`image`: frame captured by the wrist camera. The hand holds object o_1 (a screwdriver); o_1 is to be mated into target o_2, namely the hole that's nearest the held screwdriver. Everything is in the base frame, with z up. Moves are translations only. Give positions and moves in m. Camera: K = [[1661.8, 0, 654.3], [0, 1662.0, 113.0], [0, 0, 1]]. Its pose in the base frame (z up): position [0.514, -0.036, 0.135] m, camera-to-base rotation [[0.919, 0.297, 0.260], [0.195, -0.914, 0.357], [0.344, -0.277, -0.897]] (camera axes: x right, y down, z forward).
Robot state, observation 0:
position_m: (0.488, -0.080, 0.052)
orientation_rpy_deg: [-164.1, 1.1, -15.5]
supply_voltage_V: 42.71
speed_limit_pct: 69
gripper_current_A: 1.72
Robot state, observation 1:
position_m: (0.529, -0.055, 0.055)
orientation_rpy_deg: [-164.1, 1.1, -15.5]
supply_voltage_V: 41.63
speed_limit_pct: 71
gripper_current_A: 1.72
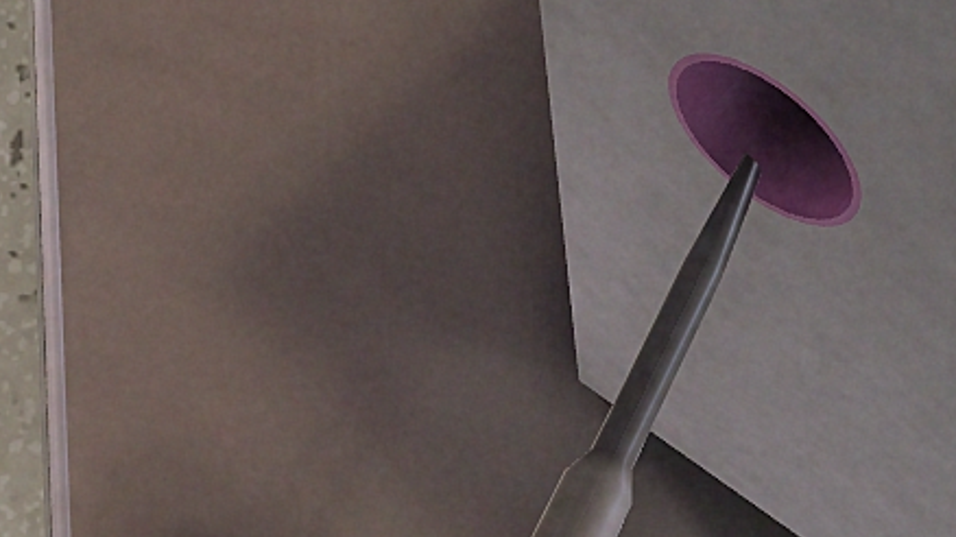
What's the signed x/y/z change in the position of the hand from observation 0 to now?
(0.041, 0.025, 0.003)
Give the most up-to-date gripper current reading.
1.72 A
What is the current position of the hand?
(0.529, -0.055, 0.055)
